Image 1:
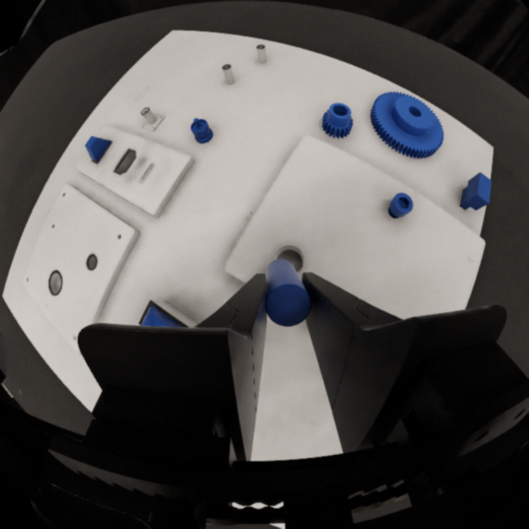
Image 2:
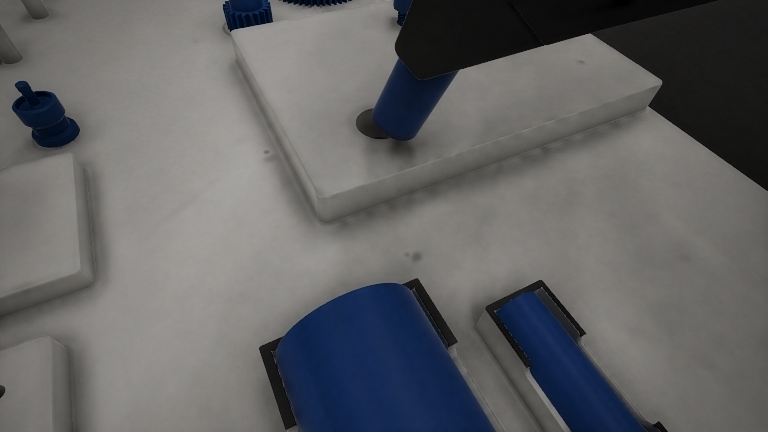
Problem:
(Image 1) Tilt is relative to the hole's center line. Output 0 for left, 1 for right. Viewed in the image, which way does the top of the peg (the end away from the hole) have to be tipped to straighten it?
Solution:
0

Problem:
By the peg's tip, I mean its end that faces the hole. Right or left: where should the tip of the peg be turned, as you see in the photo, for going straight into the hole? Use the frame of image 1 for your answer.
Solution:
right

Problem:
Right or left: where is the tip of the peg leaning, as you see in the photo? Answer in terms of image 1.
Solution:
left

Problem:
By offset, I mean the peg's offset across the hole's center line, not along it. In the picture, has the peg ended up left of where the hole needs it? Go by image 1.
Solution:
Yes

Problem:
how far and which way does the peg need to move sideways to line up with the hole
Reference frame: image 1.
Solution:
4.8 mm right

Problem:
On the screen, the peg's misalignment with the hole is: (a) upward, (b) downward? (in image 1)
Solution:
(b) downward

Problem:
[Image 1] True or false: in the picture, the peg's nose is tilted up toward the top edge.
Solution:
True
